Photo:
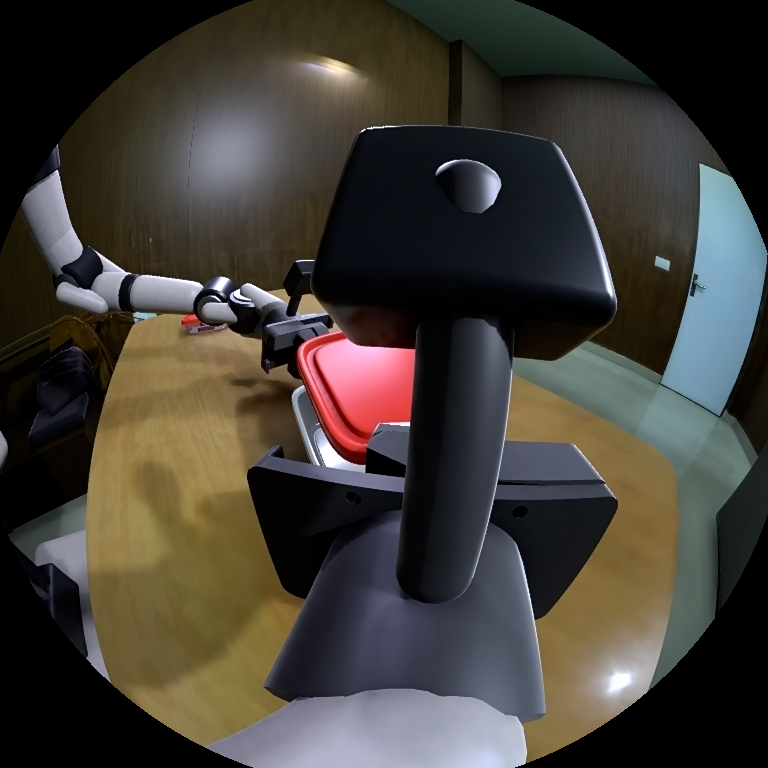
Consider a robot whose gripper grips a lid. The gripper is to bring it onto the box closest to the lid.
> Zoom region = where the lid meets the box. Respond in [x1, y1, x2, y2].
[240, 220, 590, 570]
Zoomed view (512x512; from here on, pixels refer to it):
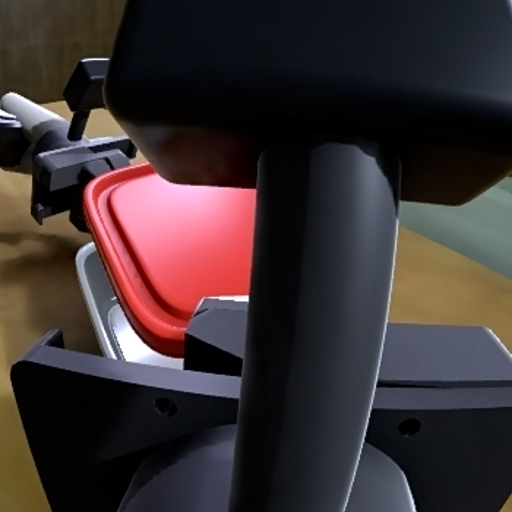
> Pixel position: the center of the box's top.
[185, 286]
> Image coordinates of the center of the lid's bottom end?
[207, 227]
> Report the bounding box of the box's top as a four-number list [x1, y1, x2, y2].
[68, 218, 341, 410]
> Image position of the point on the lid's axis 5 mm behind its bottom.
[207, 220]
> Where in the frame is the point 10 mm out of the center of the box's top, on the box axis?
[185, 272]
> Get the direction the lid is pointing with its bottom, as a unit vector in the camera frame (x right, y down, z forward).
[0.01, 0.79, 0.61]
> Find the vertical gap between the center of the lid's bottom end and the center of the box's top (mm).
40.2
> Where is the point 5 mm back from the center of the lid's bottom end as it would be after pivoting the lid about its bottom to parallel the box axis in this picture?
[207, 219]
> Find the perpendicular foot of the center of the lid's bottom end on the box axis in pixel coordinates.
[187, 226]
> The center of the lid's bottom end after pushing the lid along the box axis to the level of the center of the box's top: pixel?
[203, 287]
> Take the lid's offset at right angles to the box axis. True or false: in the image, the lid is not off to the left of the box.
True
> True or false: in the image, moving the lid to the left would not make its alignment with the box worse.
True
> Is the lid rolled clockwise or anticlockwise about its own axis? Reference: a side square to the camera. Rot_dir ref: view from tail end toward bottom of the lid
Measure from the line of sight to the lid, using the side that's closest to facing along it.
Anticlockwise
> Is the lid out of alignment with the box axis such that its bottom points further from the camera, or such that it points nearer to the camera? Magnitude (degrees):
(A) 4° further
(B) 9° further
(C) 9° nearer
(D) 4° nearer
B
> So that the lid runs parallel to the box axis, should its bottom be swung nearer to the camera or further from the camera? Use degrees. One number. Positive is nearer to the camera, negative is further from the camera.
9
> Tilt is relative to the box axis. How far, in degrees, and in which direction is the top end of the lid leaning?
4° to the left
